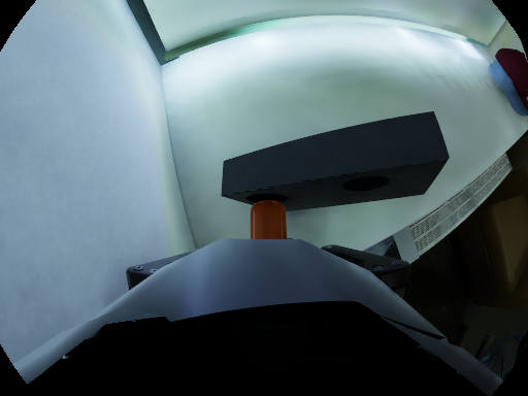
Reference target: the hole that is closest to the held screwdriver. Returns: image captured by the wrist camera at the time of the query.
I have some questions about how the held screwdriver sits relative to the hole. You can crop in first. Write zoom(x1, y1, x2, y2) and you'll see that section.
zoom(220, 160, 330, 270)
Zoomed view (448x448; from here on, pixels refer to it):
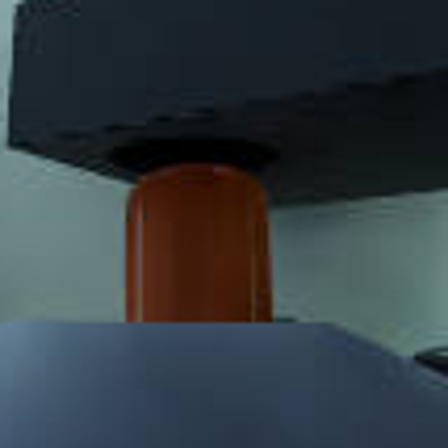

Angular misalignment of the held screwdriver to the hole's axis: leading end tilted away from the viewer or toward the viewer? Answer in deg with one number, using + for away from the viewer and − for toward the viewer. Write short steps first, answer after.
If it were straight, the held screwdriver would be seen about 79° from end-on
It's seen about 67° from end-on
Its back end leans 79 - 67 = 12° toward the viewer, so its leading end points away from the viewer
Answer: 12

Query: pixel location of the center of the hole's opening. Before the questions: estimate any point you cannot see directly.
[194, 158]

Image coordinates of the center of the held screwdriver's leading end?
[195, 185]

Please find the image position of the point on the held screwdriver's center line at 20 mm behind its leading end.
[197, 274]

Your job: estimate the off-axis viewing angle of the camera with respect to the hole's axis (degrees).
77 degrees

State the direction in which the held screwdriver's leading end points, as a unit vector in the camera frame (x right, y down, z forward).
[-0.01, -0.91, 0.42]

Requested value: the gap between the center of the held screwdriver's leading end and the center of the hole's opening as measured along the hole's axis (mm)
3.3 mm

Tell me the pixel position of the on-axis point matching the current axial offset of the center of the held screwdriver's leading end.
[194, 174]

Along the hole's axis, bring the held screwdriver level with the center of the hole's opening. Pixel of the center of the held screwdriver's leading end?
[195, 170]
